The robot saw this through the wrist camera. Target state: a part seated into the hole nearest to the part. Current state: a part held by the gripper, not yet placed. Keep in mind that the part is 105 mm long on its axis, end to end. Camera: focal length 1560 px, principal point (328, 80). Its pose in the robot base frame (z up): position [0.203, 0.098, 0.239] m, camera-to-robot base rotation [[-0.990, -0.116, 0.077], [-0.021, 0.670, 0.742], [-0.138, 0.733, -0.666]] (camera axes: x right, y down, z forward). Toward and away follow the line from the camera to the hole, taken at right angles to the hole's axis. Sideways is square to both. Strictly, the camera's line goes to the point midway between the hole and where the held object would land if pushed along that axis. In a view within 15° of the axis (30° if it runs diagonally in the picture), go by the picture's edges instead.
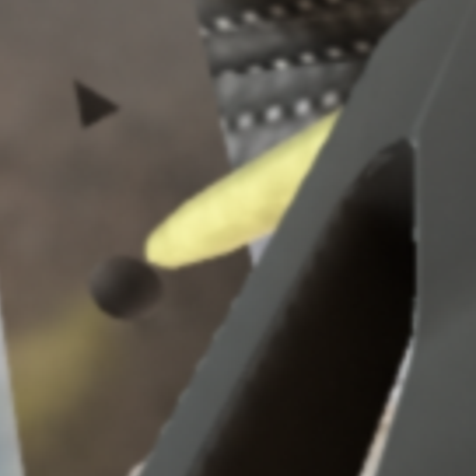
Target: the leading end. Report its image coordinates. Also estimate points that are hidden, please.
(154, 255)

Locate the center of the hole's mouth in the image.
(126, 288)

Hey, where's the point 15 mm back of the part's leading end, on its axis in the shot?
(238, 209)

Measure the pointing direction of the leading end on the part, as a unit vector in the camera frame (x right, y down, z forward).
[-0.50, 0.31, 0.81]

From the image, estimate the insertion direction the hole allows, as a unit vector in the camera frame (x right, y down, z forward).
[-0.56, 0.50, 0.66]

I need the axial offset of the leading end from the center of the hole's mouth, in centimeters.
0.5

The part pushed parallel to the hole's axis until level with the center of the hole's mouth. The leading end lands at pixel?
(126, 280)

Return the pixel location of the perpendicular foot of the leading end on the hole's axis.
(154, 263)

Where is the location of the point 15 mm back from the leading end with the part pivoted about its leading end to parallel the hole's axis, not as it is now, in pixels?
(251, 171)

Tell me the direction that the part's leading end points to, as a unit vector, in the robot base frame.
[0.52, 0.82, -0.24]

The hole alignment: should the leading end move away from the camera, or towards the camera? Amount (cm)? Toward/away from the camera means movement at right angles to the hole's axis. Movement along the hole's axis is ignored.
0.0 cm

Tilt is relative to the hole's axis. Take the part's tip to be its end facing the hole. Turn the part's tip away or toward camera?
toward

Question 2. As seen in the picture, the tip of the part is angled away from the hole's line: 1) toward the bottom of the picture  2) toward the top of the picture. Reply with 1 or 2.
2

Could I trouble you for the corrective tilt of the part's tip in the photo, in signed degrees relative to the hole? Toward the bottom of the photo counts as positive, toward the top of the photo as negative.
+6°

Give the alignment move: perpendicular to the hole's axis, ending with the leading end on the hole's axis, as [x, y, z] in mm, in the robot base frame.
[-0.2, 0.1, 0.7]

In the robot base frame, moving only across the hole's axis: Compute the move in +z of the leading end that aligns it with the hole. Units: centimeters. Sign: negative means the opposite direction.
0.1

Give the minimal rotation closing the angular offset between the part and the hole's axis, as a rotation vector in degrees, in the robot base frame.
[11, -8, -1]
